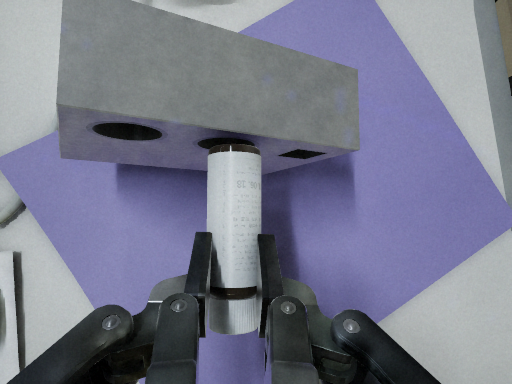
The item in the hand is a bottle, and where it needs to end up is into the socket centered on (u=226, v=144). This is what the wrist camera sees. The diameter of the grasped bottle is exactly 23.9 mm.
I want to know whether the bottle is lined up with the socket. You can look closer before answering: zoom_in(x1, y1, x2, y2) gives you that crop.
zoom_in(70, 84, 370, 384)
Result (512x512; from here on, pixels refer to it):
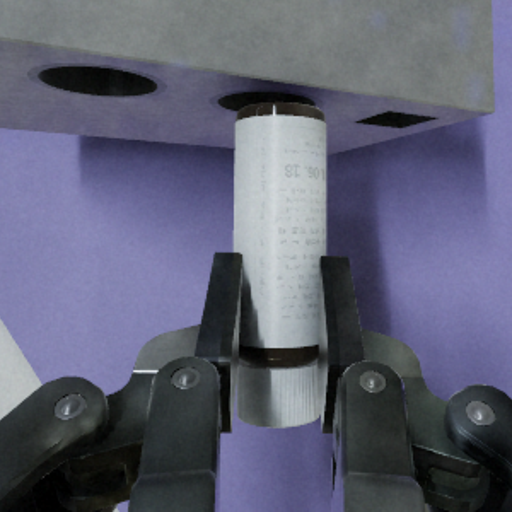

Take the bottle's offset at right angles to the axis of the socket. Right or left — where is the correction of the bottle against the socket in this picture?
Left

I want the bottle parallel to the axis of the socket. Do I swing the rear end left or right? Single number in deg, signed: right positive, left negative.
0

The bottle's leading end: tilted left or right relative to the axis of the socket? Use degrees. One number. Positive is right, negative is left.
0

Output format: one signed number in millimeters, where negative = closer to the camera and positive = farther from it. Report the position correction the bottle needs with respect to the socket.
16

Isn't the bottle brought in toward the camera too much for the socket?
Yes
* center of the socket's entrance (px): (266, 104)
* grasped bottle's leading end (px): (281, 110)
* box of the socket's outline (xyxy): [217, 91, 315, 114]
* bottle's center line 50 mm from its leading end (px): (279, 303)
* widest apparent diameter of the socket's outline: 98 px
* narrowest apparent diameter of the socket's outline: 23 px
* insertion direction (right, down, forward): [0.00, -1.00, 0.10]
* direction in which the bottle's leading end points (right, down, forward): [0.00, -0.99, 0.10]
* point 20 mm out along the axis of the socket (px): (265, 172)
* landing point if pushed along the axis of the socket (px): (281, 90)
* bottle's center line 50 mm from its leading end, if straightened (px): (279, 303)
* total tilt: 0°
